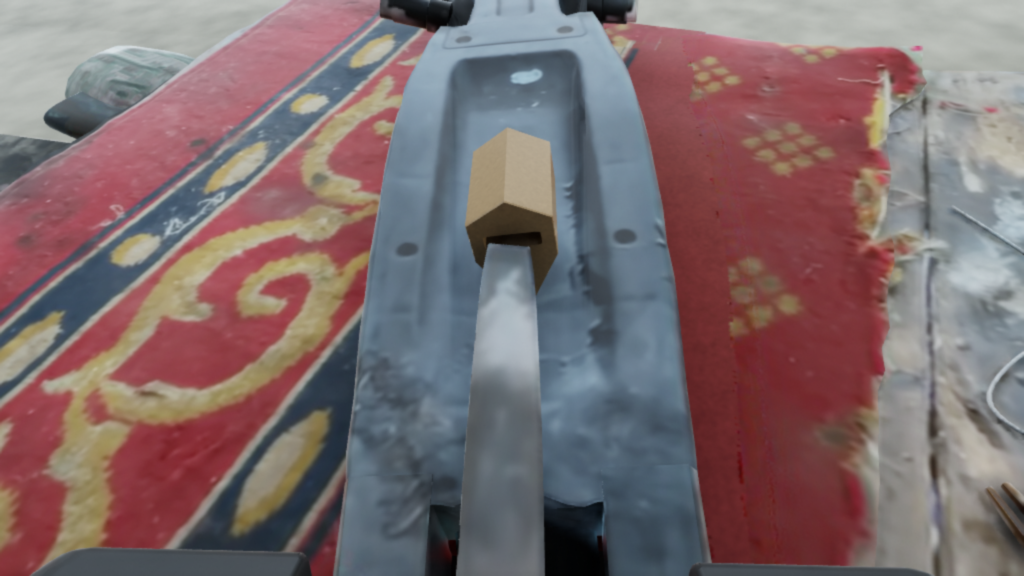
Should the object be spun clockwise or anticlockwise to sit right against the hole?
anticlockwise
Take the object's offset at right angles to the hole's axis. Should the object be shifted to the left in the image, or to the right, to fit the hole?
It should be shifted to the right.
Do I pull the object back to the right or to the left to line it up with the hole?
right
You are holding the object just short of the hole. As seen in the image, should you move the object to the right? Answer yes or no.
Yes
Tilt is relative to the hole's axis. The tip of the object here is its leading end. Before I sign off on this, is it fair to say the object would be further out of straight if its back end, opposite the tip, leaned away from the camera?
Yes
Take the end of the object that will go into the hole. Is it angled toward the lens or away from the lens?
Toward the lens
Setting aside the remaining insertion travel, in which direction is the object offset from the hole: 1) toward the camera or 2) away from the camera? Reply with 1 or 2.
1
